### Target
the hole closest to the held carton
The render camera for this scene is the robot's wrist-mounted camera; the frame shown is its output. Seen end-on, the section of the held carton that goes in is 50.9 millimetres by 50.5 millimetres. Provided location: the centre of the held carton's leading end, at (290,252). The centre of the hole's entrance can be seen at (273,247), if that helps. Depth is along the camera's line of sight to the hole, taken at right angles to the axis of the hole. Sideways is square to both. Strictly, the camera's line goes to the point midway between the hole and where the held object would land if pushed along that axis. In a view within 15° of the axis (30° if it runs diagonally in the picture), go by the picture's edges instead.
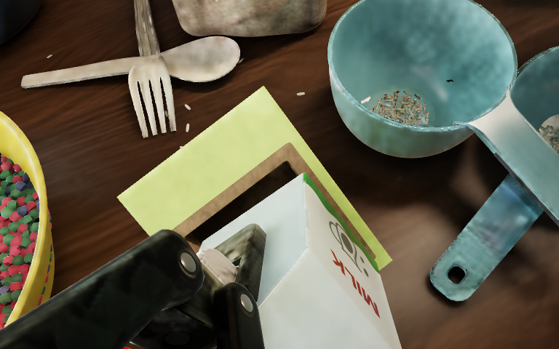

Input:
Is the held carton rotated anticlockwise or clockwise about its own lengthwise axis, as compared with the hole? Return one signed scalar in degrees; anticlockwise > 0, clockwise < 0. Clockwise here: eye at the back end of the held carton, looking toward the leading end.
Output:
+1
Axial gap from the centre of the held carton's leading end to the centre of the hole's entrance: 10 mm
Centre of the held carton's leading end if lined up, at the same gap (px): (276,254)
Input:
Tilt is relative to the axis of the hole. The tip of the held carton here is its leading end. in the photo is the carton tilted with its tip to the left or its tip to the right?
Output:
right
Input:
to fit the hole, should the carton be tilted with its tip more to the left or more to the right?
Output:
left
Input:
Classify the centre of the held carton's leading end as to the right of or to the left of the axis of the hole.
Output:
Right
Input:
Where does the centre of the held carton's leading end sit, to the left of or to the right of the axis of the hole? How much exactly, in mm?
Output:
6 mm right
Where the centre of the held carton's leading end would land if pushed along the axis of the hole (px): (287,245)
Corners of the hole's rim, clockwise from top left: (182,238), (287,158), (360,256), (261,332)
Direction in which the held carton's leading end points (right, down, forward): [0.02, -0.37, 0.93]
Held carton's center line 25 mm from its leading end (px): (290,290)
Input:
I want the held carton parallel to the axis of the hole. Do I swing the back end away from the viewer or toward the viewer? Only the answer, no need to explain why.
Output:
Toward
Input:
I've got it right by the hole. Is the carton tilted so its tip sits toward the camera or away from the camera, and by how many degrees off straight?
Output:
Tip toward the camera, 11°
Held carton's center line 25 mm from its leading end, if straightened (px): (299,273)
